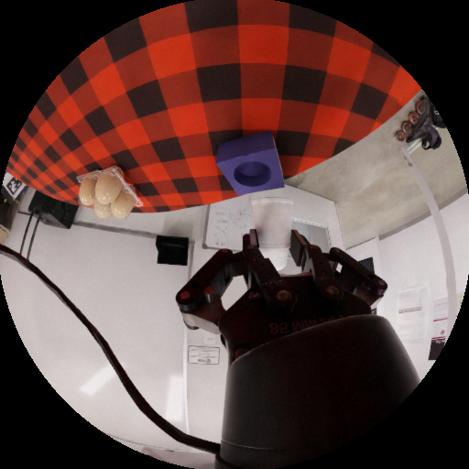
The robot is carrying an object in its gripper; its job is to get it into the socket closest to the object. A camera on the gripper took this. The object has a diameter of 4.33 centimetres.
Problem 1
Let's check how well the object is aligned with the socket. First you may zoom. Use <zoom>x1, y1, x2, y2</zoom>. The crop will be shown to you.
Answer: <zoom>170, 90, 340, 260</zoom>
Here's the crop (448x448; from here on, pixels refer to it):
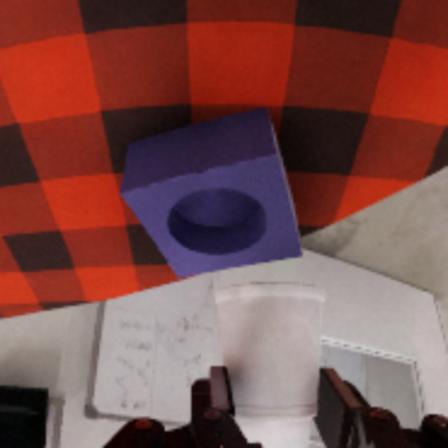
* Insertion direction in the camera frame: [0.04, -0.93, 0.37]
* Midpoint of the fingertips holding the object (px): [270, 386]

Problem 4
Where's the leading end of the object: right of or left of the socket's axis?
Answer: Right

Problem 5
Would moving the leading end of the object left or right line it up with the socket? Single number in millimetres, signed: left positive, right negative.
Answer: +20.3
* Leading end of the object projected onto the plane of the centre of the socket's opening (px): [262, 216]
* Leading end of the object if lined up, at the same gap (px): [219, 298]
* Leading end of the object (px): [270, 291]
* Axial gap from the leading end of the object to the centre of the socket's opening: 40.6 mm
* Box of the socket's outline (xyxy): [167, 188, 267, 254]

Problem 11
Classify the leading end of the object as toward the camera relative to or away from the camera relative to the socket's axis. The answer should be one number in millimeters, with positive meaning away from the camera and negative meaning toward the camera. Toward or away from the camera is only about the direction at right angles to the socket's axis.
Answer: -3.6

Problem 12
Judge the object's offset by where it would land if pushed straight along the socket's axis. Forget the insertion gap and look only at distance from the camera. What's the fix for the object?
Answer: Move it away from the camera.
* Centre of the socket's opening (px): [217, 224]

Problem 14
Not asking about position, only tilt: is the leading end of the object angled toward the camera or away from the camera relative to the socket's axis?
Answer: Toward

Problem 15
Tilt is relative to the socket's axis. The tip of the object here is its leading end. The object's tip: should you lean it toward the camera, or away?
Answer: away
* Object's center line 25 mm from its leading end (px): [271, 354]
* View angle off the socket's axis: 47°
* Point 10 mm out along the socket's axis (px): [218, 240]
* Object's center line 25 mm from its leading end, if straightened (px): [274, 347]
